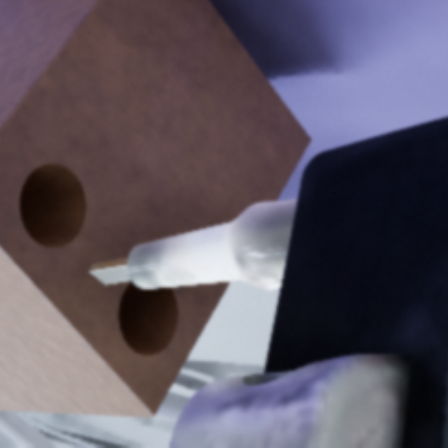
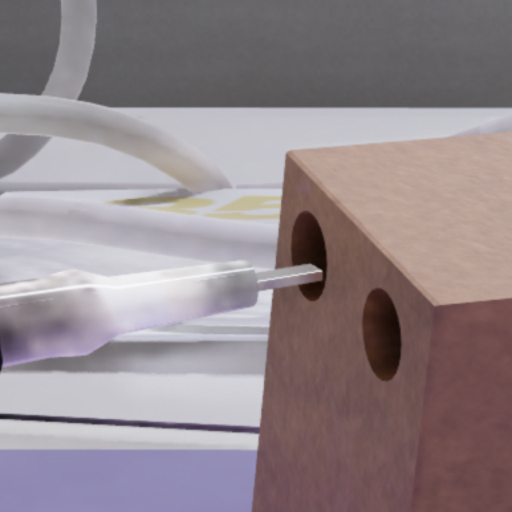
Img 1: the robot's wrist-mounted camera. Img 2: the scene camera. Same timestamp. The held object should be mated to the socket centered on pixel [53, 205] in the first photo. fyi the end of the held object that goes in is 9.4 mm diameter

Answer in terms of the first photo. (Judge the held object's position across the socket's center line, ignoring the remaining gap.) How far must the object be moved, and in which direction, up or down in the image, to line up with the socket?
8.7 mm up
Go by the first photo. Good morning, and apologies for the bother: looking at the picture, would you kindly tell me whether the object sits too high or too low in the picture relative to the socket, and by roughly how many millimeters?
Too low, by 8.7 mm
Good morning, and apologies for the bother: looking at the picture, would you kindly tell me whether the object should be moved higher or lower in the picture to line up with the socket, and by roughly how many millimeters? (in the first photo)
Higher, by 8.7 mm
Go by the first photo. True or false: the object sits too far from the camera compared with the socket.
True
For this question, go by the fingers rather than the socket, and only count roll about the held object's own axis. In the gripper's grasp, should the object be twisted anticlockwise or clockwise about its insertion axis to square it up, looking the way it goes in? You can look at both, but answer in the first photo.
Anticlockwise
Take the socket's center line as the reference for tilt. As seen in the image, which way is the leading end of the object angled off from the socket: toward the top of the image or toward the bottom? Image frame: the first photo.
bottom
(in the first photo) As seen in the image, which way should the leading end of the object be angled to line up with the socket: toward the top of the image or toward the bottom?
top
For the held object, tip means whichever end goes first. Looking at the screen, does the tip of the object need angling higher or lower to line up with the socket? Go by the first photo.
Higher
